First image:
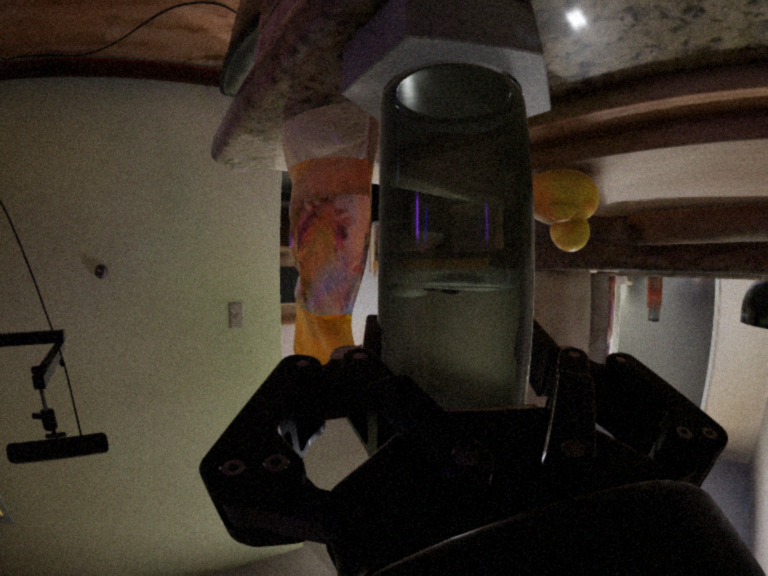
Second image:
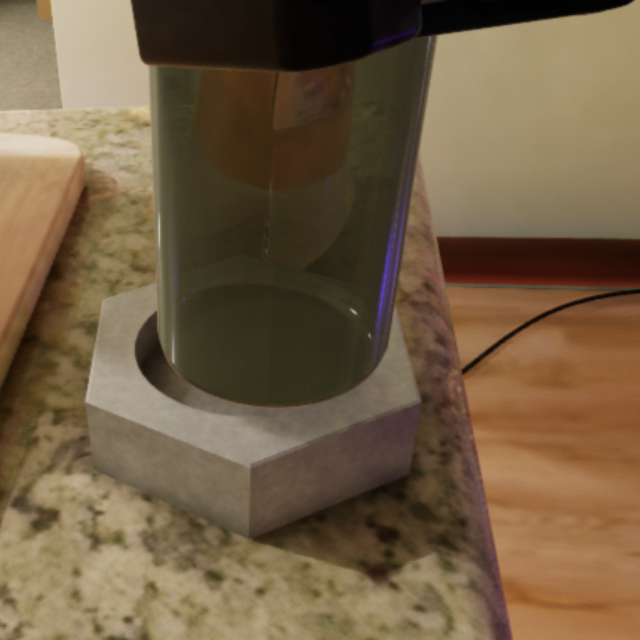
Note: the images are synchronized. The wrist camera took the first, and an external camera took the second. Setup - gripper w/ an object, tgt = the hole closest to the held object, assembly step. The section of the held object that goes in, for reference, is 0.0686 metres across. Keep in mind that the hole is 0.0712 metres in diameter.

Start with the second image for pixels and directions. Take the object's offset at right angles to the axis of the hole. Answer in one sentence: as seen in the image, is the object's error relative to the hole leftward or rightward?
Its error is rightward.
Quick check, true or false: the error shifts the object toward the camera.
True
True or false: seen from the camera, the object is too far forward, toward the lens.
True
